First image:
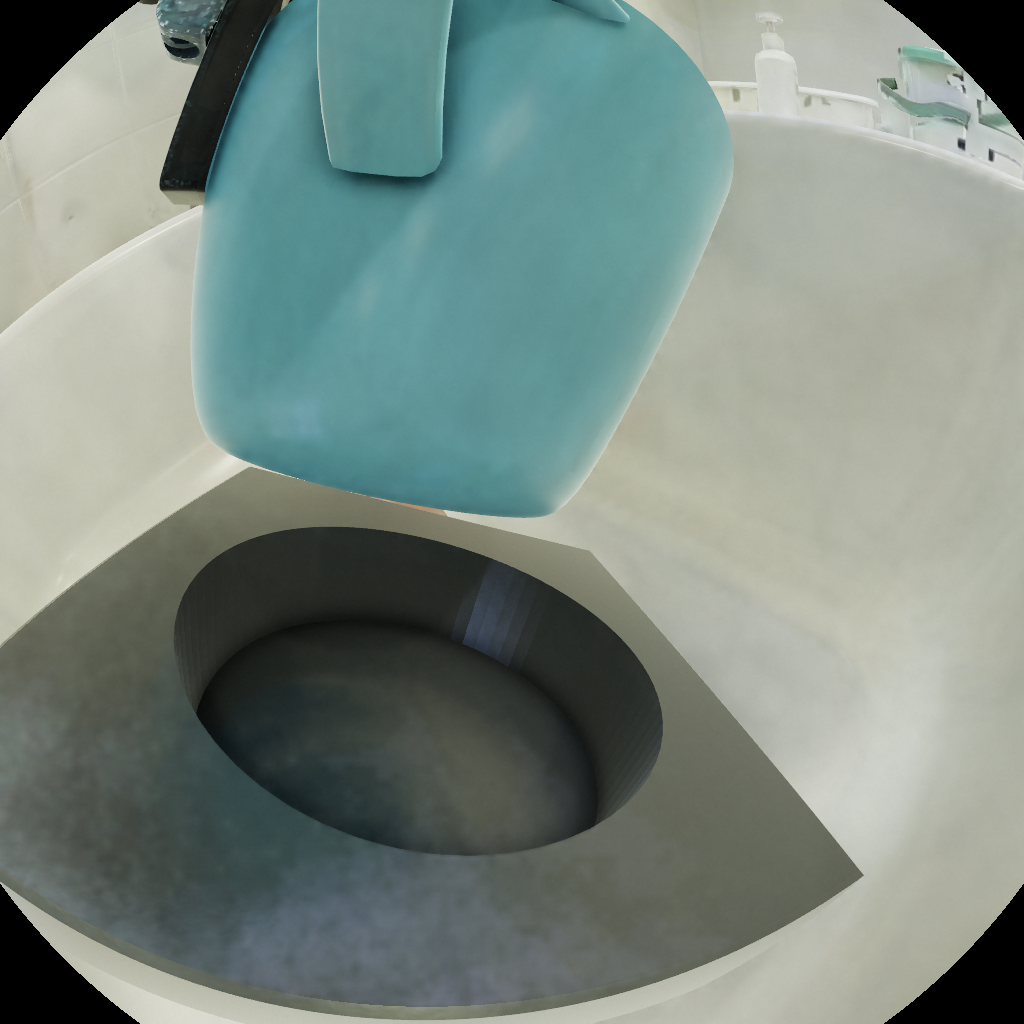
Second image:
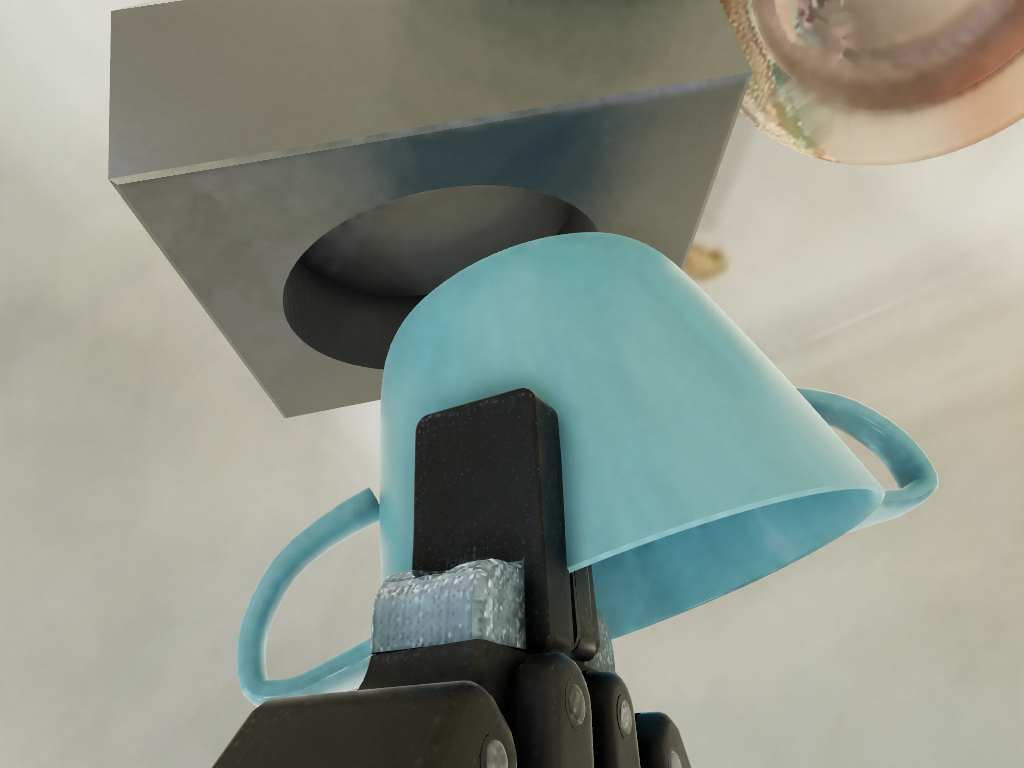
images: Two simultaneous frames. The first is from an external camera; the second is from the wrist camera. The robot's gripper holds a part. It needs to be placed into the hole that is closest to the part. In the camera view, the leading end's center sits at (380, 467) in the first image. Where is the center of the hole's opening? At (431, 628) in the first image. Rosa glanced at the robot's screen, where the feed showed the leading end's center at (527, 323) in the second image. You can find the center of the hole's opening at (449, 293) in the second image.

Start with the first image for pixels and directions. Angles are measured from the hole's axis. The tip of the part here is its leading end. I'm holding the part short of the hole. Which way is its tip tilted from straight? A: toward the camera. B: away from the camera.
A
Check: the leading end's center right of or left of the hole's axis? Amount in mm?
15 mm left
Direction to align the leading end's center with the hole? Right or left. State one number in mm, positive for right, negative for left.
15
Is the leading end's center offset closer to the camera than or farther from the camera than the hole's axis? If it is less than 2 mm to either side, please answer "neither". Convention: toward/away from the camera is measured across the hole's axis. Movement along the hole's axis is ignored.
Farther
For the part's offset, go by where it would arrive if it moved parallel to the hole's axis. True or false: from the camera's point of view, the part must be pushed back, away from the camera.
False
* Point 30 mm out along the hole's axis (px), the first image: (482, 453)
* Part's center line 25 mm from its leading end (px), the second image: (564, 418)
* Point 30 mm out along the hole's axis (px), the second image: (470, 399)
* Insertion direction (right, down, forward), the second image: [-0.21, -0.89, 0.41]
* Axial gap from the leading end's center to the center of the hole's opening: 21 mm
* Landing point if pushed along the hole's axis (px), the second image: (508, 250)
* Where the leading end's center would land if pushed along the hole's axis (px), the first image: (358, 568)
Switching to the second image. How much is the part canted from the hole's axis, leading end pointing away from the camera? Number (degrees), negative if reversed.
1
